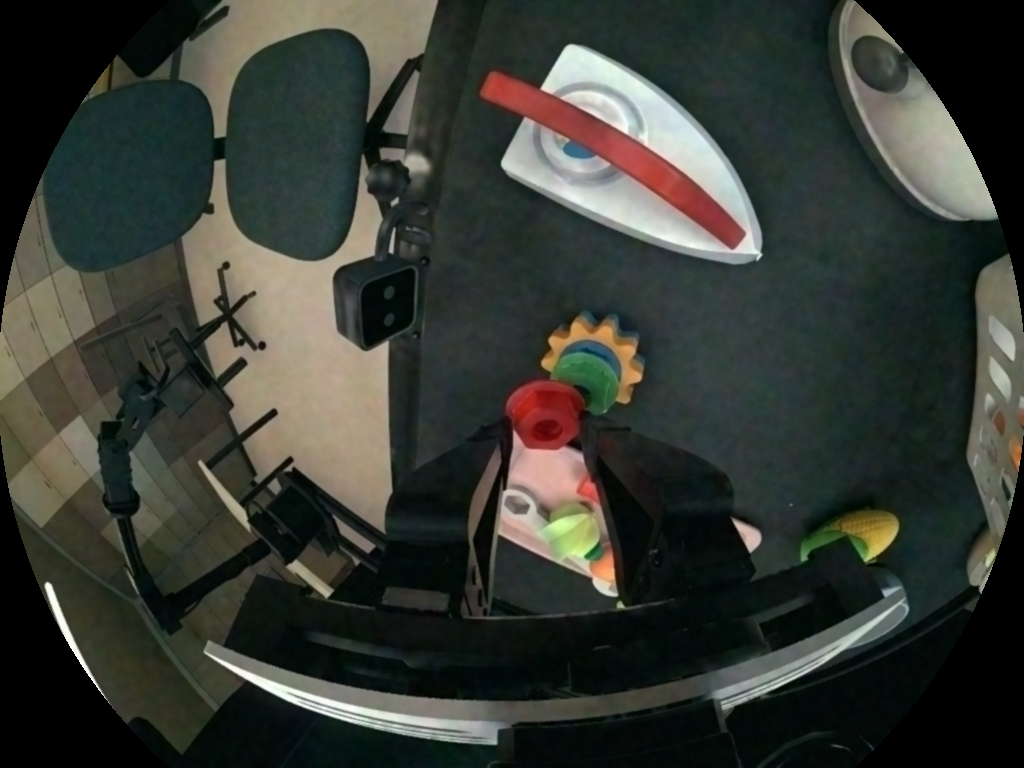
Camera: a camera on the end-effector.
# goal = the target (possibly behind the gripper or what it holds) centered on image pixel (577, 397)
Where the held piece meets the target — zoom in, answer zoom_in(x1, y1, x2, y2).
zoom_in(470, 300, 650, 480)
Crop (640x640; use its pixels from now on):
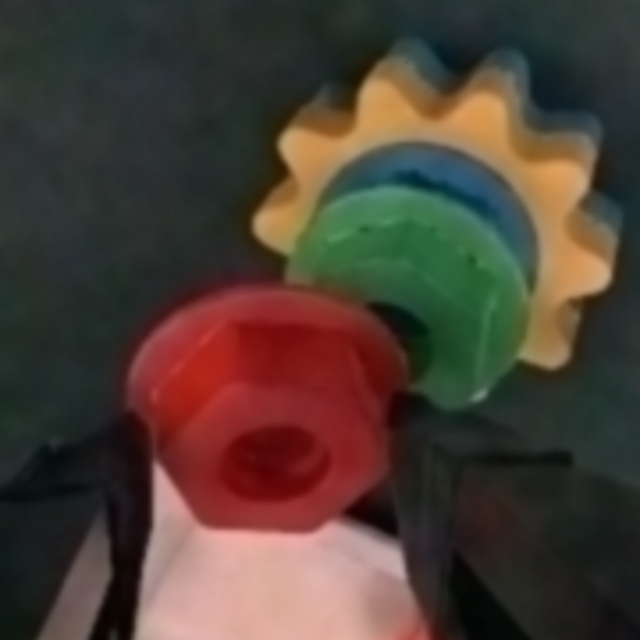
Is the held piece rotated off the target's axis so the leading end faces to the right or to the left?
left
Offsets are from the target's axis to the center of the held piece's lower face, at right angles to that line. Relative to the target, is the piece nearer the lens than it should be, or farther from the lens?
Farther
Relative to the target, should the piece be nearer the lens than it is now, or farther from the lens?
Nearer
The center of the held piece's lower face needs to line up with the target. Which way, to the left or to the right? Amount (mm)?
10.4 mm right
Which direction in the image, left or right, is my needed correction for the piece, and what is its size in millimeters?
Right, 10.4 mm
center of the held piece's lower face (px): [267, 390]
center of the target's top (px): [383, 345]
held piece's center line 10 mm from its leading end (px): [273, 449]
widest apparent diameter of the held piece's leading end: 280 px
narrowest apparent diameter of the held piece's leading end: 204 px
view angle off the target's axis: 36.4°
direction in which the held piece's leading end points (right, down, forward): [-0.01, -0.63, 0.78]
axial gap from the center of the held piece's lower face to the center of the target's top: 14.7 mm
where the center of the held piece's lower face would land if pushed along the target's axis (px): [303, 327]
